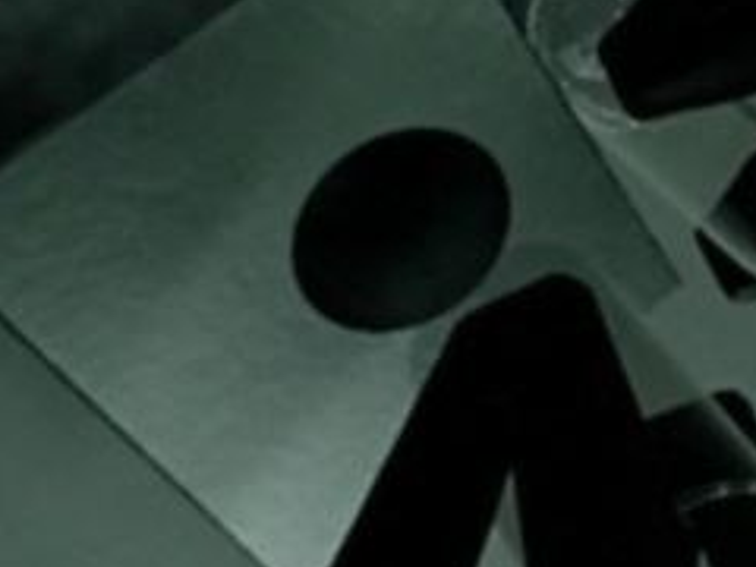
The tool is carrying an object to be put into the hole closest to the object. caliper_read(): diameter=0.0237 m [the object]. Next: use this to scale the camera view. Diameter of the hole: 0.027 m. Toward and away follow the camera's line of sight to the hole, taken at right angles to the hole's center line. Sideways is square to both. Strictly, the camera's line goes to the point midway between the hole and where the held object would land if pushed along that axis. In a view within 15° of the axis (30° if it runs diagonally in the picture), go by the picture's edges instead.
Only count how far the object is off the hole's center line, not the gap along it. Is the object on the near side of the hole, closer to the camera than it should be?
No
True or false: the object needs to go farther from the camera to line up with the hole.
False
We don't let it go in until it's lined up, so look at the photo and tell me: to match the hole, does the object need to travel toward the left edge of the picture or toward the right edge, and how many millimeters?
Toward the left edge, 3.0 mm
